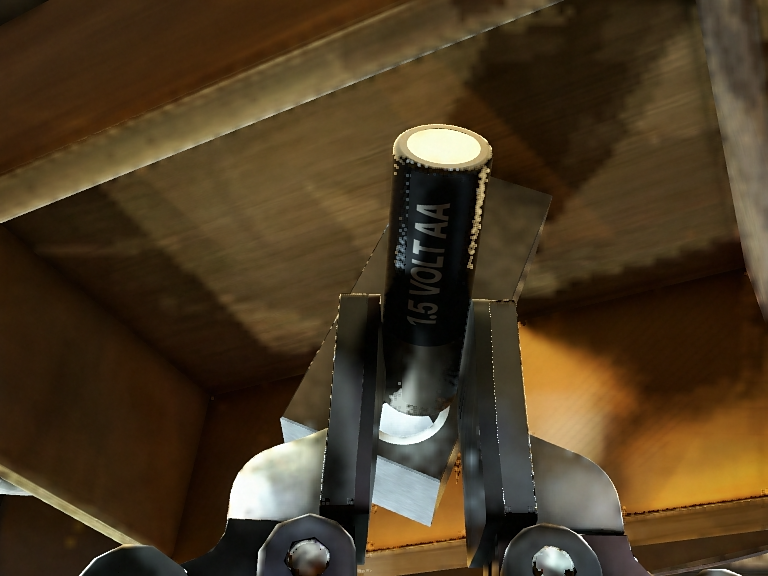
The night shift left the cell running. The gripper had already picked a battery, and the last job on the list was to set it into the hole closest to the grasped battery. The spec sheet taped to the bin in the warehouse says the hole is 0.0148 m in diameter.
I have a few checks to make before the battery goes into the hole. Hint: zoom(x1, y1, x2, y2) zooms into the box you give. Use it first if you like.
zoom(270, 160, 620, 510)
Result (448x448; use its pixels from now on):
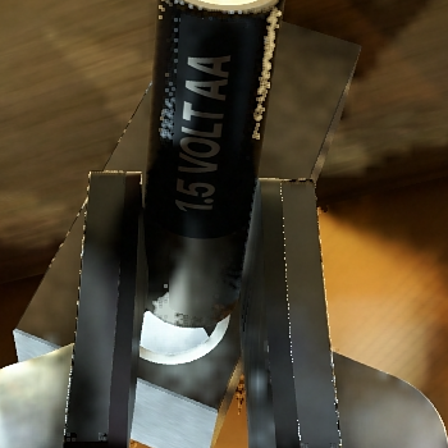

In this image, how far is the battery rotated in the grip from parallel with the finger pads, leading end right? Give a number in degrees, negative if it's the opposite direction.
0

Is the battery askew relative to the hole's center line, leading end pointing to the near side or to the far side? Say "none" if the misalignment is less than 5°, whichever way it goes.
near side

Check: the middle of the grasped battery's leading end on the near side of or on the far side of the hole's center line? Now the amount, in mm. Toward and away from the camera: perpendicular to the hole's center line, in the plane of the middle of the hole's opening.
near side, 0.4 mm

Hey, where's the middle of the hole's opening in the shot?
[168, 307]

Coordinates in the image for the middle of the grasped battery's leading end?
[187, 298]

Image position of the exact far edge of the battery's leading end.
[191, 265]

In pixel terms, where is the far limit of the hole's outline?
[174, 263]

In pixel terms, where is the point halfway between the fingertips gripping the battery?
[196, 218]

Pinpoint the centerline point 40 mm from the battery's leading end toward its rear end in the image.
[213, 61]

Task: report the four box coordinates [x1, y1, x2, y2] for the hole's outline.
[118, 263, 219, 354]

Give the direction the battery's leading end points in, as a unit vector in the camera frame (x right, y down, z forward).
[-0.05, 0.78, 0.63]

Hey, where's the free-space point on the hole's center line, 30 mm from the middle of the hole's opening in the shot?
[180, 189]

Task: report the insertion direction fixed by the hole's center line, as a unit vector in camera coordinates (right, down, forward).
[-0.03, 0.59, 0.81]

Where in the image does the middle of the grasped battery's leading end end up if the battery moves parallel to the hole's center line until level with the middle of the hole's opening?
[186, 311]

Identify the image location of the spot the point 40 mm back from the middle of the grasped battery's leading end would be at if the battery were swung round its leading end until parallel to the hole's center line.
[210, 122]
